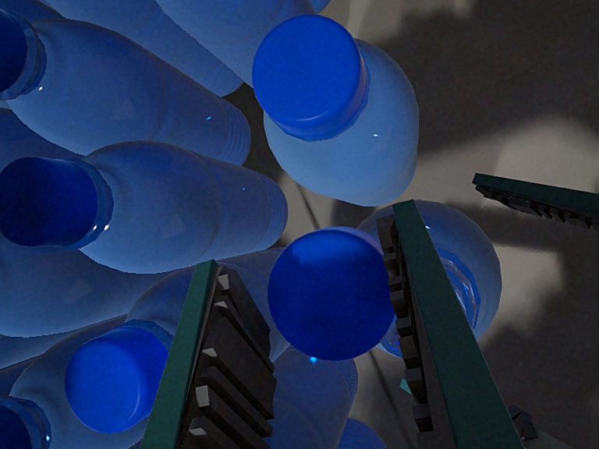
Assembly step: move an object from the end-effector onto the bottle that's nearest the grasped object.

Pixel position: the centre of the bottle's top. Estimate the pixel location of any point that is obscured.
(419, 311)
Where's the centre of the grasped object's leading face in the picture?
(338, 287)
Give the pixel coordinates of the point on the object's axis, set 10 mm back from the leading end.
(331, 293)
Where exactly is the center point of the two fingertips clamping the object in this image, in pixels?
(319, 276)
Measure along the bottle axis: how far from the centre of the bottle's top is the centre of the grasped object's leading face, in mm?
Unclear when looking along the axis: probably 0 to 9 mm. A side view would help.
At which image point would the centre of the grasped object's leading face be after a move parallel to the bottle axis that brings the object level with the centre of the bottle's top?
(340, 285)
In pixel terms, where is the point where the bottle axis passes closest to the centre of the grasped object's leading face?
(419, 314)
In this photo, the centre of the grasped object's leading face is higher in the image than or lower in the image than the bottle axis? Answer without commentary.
Higher
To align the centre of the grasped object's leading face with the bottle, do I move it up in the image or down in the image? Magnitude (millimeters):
Down, 6 mm
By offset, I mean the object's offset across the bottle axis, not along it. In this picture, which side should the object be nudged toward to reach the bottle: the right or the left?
It should be nudged toward the right.
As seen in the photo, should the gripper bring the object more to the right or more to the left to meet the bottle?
It should bring it more to the right.
